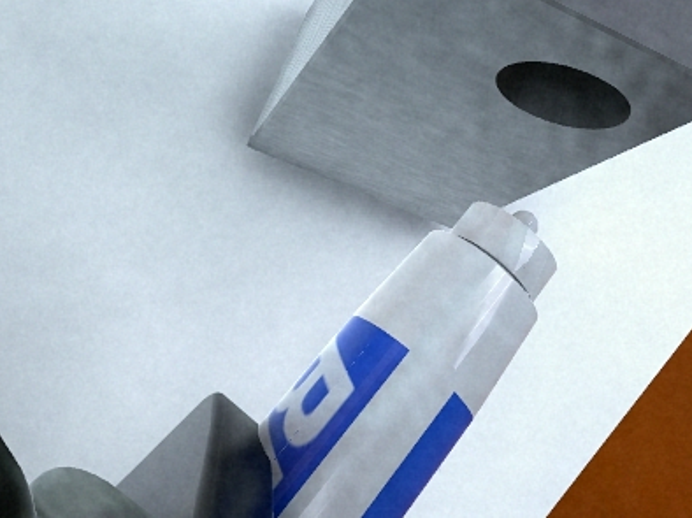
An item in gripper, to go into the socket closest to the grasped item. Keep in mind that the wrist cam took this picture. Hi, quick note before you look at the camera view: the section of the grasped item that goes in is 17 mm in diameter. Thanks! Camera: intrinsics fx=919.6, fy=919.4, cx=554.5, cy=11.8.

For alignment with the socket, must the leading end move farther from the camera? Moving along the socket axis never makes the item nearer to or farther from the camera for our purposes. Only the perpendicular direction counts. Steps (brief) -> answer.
Leading end at (532, 214), socket at (562, 97)
Gap along the axis ≈ 17.8 mm
Pushed straight in, it lands at (567, 84)
Its miss has a component of 13.7 px closer to the camera
Scale that way ≈ 3.26 px/mm
Offset = 13.7 / 3.26 = 4.2 mm
So: yes
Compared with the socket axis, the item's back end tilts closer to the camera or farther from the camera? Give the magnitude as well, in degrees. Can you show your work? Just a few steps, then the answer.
If it were straight, the item would be seen about 73° from end-on
It's seen about 70° from end-on
Its back end leans 73 - 70 = 3° closer to the camera, so its leading end points farther from the camera
So: 3° closer
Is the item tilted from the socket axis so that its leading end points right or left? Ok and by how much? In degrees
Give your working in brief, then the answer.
Leading end at (532, 214)
30 mm back along its center line: (361, 433)
If it were straight, that would be at (457, 487)
The difference has a component of 106.7 px left
At about 9.68 px/mm, that's 106.7 / 9.68 = 11.0 mm
Its back end leans asin(11.0 / 30) = 22° that way, so its leading end points right
So: 22° right
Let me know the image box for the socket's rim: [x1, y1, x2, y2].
[496, 61, 631, 129]
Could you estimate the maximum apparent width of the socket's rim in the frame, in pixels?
139
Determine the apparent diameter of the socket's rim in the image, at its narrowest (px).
58
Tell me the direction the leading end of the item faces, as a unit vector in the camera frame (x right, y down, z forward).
[0.58, -0.64, 0.50]
